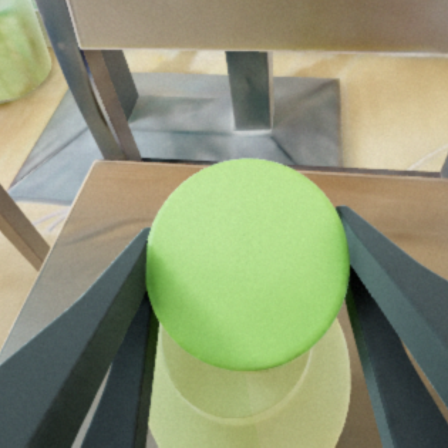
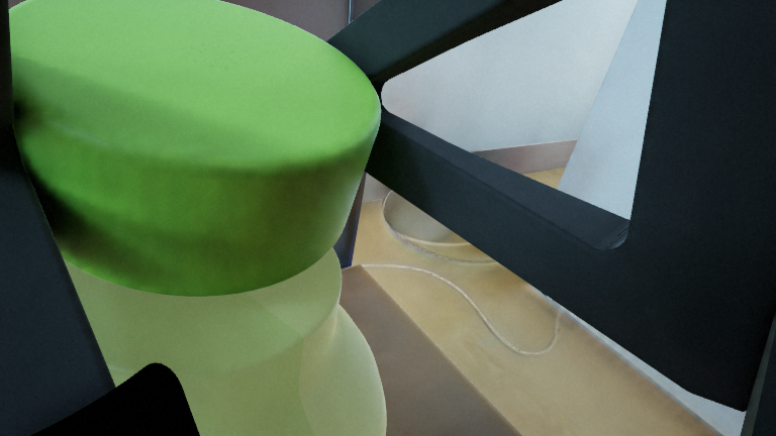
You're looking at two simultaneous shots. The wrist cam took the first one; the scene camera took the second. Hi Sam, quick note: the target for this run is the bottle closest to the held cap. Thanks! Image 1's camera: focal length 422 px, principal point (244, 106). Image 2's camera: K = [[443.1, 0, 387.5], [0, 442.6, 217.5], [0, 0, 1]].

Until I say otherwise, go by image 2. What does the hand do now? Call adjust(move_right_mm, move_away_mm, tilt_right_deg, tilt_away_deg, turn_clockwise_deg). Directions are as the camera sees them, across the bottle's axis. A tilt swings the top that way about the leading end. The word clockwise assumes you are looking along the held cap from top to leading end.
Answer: adjust(-0.1, -12.3, -5, 10, 0)
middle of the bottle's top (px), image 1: (235, 324)
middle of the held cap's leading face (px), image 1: (250, 270)
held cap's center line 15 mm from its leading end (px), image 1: (247, 257)
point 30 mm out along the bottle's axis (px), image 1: (223, 279)
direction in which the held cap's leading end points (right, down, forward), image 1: [0.06, 0.55, 0.83]
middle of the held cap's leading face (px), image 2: (205, 182)
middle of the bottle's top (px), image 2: (208, 263)
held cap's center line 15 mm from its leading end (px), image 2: (211, 102)
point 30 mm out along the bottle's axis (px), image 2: (200, 64)
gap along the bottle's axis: 7.3 mm
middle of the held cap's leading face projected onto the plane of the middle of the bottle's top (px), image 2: (207, 219)
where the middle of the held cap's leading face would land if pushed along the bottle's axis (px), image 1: (251, 281)
